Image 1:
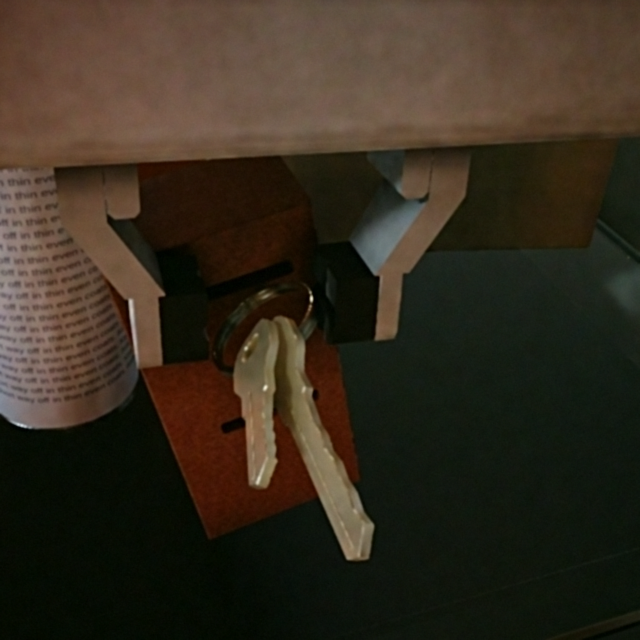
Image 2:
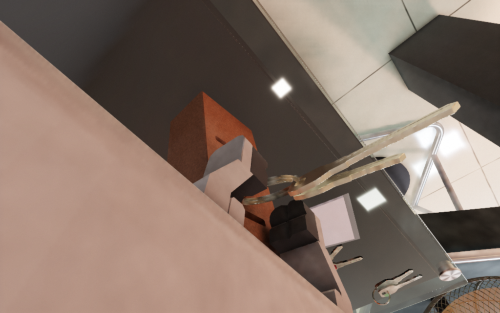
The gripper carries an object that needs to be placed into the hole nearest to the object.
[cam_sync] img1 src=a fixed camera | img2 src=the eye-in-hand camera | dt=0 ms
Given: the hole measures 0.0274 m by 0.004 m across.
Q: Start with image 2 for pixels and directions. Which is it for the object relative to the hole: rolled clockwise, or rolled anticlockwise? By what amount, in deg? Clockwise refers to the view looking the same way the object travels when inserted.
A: Anticlockwise, 21°
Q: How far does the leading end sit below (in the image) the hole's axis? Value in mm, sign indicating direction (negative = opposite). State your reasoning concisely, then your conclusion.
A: Leading end at [243, 202], hole at [245, 213]
Gap along the axis ≈ 2.3 mm
Pushed straight in, it lands at [240, 204]
Its miss has a component of 10.9 px toward the top of the picture
Scale that way ≈ 2.31 px/mm
Offset = 10.9 / 2.31 = 4.7 mm
Answer: -4.7
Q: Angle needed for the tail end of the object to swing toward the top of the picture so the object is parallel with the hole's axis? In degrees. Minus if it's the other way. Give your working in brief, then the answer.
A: Leading end at [243, 202]
50 mm back along its center line: [355, 151]
If it were straight, that would be at [342, 132]
The difference has a component of 23.1 px toward the bottom of the picture
At about 2.8 px/mm, that's 23.1 / 2.8 = 8.3 mm
Its tail end leans asin(8.3 / 50) = 10° that way, so its leading end points toward the top of the picture
Answer: 10
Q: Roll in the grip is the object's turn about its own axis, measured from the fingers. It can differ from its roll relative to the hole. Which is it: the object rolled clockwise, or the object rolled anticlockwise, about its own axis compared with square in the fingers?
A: Anticlockwise
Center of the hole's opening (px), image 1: [237, 284]
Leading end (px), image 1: [255, 298]
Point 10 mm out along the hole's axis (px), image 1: [249, 309]
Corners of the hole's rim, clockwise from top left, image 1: [177, 297], [291, 258], [294, 272], [181, 311]
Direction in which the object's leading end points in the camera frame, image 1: [-0.22, -0.51, 0.83]
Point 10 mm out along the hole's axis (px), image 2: [263, 202]
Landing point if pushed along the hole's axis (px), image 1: [252, 292]
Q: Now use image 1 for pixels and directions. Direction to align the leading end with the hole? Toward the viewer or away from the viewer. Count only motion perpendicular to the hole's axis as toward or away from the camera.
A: Toward
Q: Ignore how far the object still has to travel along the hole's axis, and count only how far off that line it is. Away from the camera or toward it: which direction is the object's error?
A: Away from the camera.
